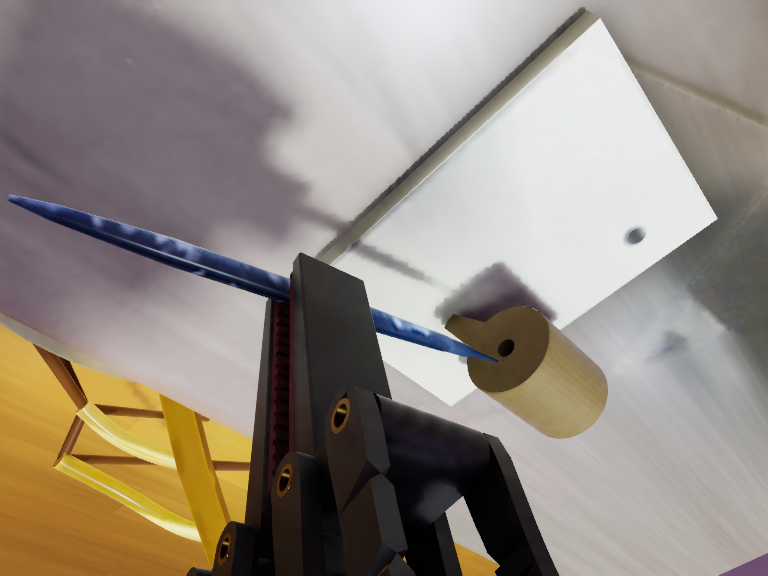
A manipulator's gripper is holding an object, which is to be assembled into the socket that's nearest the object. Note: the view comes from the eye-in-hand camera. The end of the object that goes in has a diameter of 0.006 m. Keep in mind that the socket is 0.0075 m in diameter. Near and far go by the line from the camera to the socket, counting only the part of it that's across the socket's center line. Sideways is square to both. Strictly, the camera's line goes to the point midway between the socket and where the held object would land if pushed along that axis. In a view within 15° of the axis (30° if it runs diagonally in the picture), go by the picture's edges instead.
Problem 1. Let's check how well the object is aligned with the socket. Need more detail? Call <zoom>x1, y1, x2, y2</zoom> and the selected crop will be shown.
<zoom>440, 310, 540, 410</zoom>
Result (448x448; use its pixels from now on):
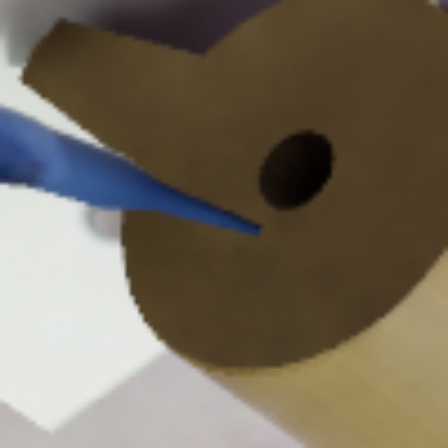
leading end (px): (257, 230)
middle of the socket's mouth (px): (295, 170)
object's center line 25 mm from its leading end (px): (36, 156)
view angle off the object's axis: 46°
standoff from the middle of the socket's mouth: 2 mm
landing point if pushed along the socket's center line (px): (272, 241)
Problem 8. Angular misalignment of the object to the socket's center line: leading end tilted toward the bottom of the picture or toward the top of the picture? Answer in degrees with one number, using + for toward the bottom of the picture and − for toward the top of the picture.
-14
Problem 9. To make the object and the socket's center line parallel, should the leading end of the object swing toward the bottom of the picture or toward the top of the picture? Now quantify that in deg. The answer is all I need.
down, 14°
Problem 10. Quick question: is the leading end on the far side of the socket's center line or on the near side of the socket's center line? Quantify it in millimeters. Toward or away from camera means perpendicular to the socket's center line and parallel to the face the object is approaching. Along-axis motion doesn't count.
near side, 3 mm
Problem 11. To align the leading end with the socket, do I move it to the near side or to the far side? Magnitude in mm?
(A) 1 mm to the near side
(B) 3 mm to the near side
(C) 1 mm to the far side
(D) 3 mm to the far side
D
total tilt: 14°
